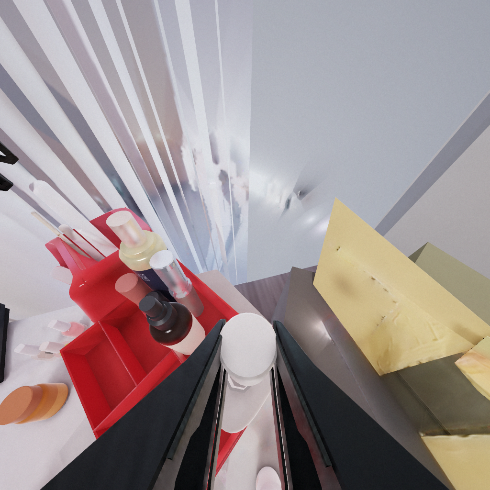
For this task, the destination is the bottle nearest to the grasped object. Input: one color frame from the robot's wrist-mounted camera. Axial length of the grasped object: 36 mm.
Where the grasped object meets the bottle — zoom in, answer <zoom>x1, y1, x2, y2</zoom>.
<zoom>190, 280, 320, 410</zoom>
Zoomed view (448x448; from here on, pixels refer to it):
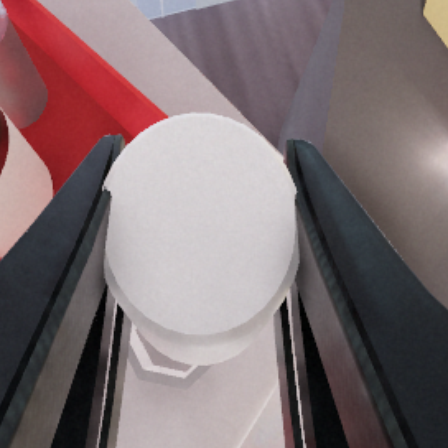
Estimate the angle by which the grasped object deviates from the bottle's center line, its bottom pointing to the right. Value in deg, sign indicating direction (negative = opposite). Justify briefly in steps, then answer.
Bottom at [199, 264]
30 mm back along its center line: [199, 225]
If it were straight, that would be at [202, 238]
The difference has a component of 2.8 px to the left
At about 7.88 px/mm, that's 2.8 / 7.88 = 0.4 mm
Its top leans asin(0.4 / 30) = 1° that way, so its bottom points to the right
So: +1
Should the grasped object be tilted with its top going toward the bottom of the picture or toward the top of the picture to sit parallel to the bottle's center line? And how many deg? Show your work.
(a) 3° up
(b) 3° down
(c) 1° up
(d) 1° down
Bottom at [199, 264]
30 mm back along its center line: [199, 225]
If it were straight, that would be at [202, 238]
The difference has a component of 12.9 px toward the top of the picture
At about 9.08 px/mm, that's 12.9 / 9.08 = 1.4 mm
Its top leans asin(1.4 / 30) = 3° that way, so its bottom points toward the bottom of the picture
So: b
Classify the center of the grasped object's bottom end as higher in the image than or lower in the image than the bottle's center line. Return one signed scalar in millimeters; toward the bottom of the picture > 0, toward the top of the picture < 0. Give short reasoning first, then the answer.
Bottom at [199, 264], bottle at [173, 311]
Gap along the axis ≈ 9.7 mm
Pushed straight on, it lands at [199, 270]
Its miss has a component of 40.8 px toward the top of the picture
Scale that way ≈ 6.91 px/mm
Offset = 40.8 / 6.91 = 5.9 mm
So: -5.9
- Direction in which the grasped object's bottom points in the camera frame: [0.02, 0.66, 0.75]
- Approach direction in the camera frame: [0.00, 0.62, 0.78]
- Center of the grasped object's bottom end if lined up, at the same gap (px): [171, 308]
